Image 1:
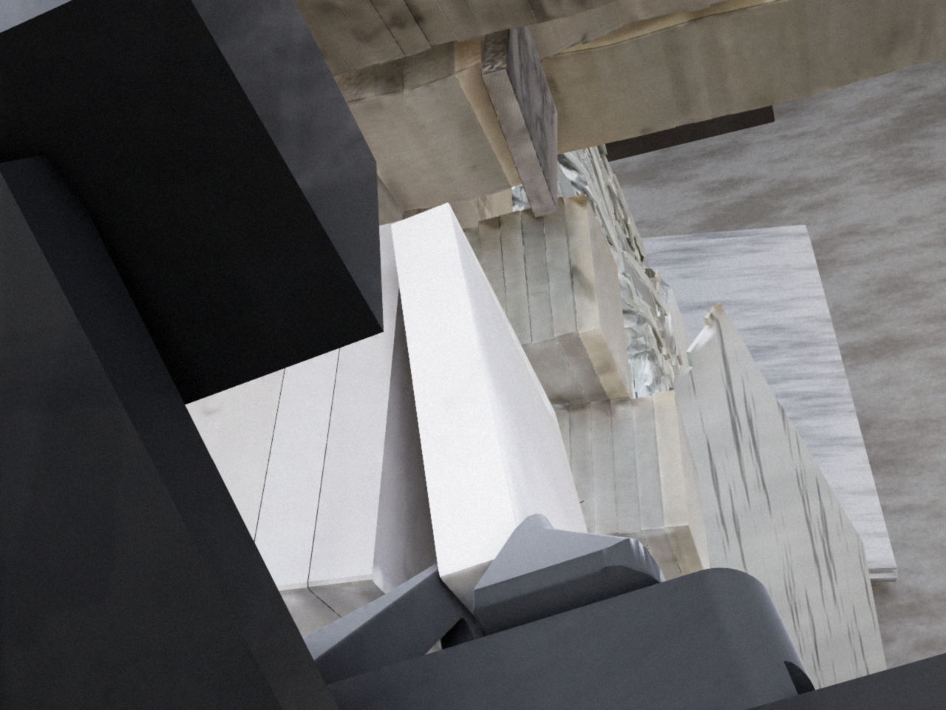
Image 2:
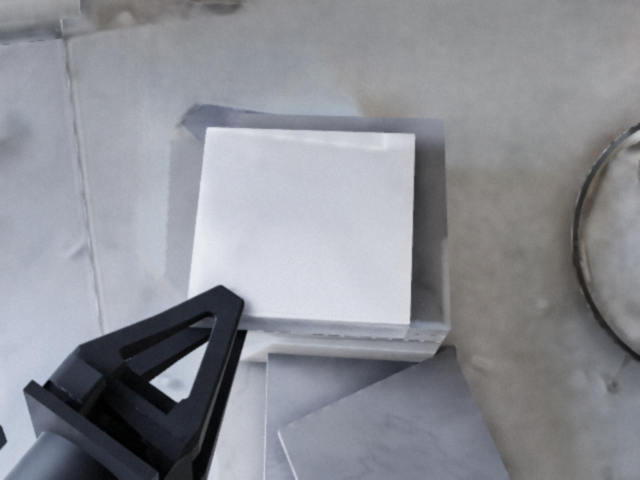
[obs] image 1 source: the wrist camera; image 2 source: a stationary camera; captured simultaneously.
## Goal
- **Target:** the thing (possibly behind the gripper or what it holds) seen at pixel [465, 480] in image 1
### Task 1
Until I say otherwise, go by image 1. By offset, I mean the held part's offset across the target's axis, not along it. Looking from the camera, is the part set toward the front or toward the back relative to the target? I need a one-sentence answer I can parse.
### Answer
It is set toward the front.
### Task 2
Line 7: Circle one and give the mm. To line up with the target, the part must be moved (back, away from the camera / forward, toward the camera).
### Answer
Back, away from the camera, 22.9 mm
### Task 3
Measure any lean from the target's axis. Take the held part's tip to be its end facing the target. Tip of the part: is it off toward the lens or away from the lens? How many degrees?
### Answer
Toward the lens, 6.1°
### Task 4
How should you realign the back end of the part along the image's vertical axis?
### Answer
Tilt it down
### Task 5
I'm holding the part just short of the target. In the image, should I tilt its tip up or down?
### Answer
Up
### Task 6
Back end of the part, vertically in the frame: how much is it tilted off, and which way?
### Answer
9.8°, up
